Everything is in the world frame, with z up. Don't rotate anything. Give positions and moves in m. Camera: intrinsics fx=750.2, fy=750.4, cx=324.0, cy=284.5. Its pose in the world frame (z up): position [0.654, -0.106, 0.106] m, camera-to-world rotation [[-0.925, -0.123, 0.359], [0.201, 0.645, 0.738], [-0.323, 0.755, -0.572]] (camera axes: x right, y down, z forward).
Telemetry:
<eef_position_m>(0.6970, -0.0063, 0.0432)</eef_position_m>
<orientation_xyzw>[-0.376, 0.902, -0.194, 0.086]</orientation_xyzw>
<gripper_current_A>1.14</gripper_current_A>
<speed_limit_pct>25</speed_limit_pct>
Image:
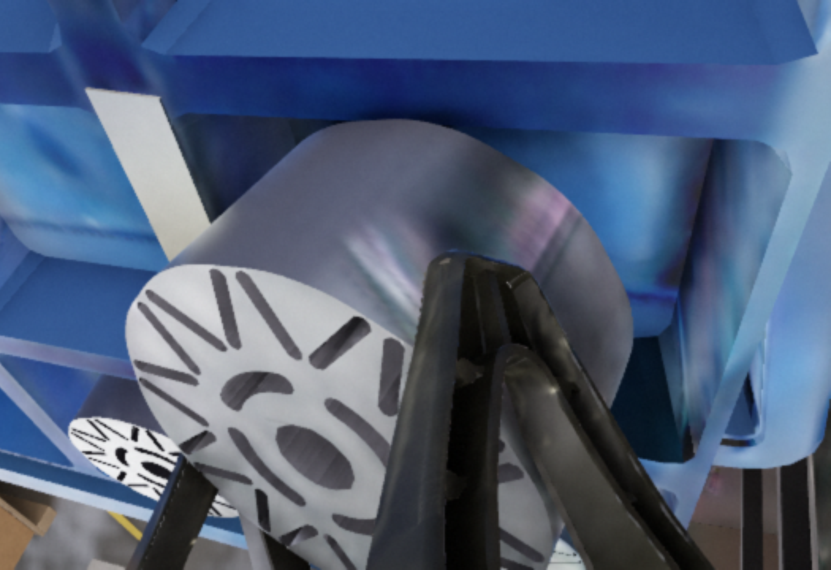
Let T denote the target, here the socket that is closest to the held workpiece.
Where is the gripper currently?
(0.6970, -0.0063, 0.0432)
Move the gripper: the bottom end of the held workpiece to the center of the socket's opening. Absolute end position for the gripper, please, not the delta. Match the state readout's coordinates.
(0.6959, 0.0131, 0.0301)
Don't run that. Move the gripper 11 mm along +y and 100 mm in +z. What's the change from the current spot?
(0.0000, 0.0110, 0.1000)
